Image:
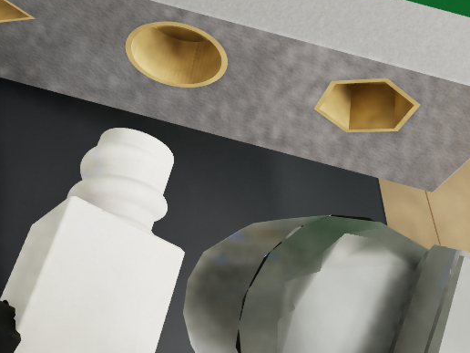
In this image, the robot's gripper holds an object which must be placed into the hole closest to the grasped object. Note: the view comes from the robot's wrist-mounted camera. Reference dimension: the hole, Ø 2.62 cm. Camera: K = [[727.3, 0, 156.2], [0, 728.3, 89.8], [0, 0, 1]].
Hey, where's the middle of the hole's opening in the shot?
[176, 56]
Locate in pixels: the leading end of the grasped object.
[137, 148]
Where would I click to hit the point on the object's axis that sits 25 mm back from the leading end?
[105, 235]
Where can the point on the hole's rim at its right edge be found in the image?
[220, 67]
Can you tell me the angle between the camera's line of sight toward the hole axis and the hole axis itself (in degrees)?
53
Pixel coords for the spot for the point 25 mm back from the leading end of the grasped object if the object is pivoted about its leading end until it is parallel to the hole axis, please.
[114, 236]
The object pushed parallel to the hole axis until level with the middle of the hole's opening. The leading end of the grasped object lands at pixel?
[162, 52]
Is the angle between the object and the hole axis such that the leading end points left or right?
Right
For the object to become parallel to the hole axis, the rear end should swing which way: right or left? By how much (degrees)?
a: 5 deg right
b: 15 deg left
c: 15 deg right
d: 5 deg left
a
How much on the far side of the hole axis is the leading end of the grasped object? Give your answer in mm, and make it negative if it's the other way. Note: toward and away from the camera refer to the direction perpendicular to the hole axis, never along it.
0
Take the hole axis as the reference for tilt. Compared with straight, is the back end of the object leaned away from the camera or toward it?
Away from the camera
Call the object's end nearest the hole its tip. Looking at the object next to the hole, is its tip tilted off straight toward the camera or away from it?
Its tip is tilted off toward the camera.
